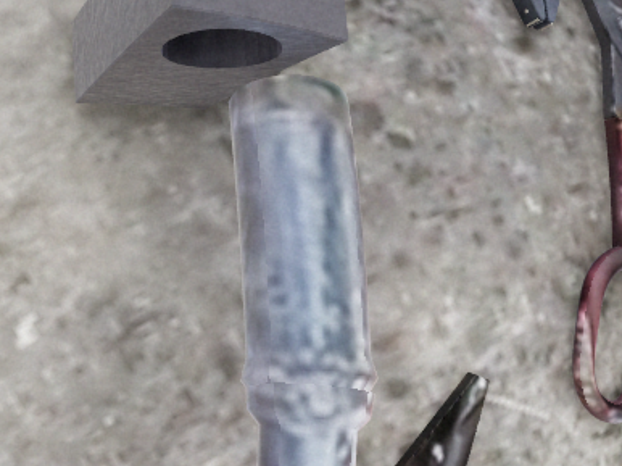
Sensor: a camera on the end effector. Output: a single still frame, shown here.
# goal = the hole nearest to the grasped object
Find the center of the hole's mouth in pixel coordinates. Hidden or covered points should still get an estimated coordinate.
[221, 50]
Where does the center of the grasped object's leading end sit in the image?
[288, 103]
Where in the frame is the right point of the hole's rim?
[283, 49]
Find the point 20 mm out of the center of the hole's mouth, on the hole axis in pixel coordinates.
[225, 118]
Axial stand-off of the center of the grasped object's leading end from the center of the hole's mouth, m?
0.0162 m
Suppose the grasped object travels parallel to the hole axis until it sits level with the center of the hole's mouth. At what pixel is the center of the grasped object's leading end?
[284, 47]
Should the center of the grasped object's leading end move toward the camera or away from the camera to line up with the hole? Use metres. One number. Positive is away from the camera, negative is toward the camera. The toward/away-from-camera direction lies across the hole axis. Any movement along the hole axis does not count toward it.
0.0011
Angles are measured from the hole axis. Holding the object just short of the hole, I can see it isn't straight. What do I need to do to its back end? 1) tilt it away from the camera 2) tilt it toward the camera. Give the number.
1
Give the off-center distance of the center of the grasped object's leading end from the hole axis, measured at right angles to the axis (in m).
0.0156
